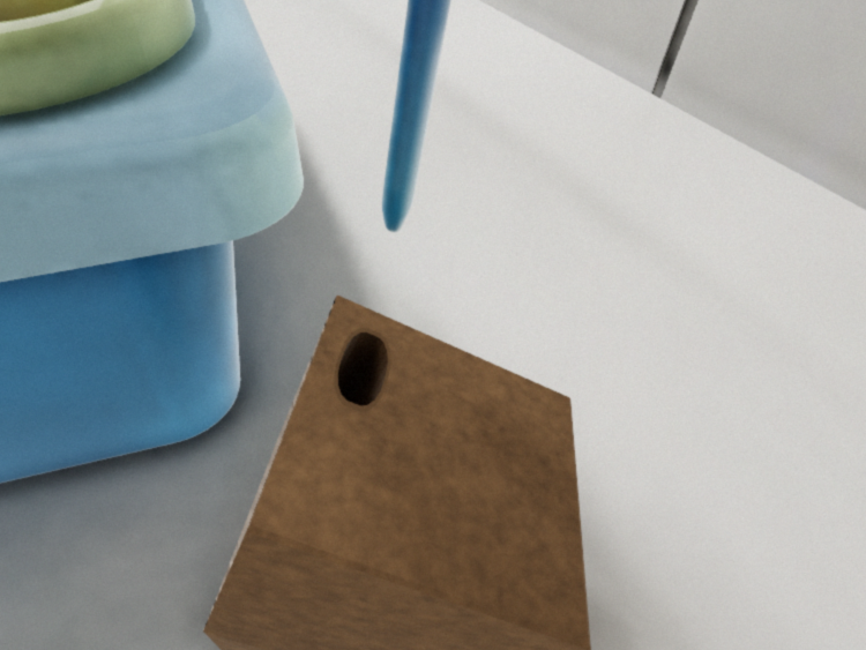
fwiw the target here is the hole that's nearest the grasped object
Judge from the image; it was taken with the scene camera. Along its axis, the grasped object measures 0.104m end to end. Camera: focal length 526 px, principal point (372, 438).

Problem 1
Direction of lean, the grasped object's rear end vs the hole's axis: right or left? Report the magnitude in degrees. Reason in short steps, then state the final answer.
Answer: Leading end at (394, 225)
20 mm back along its center line: (421, 51)
If it were straight, that would be at (469, 60)
The difference has a component of 46.3 px left
At about 9.96 px/mm, that's 46.3 / 9.96 = 4.6 mm
Its rear end leans asin(4.6 / 20) = 13° that way, so its leading end points right
So: left, 13°

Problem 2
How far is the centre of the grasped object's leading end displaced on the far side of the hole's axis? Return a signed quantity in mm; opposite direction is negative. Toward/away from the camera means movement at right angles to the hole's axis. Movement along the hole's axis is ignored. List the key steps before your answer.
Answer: Leading end at (394, 225), hole at (363, 366)
Gap along the axis ≈ 20.6 mm
Pushed straight in, it lands at (344, 333)
Its miss has a component of 21.1 px away from the camera
Scale that way ≈ 4.23 px/mm
Offset = 21.1 / 4.23 = 5.0 mm
So: +5.0

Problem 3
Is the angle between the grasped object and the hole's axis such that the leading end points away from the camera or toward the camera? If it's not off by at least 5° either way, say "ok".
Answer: away

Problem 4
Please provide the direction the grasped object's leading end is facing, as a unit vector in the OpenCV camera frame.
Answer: [-0.10, 0.54, 0.84]

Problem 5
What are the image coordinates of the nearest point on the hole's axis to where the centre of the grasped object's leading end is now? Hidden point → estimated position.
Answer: (419, 262)
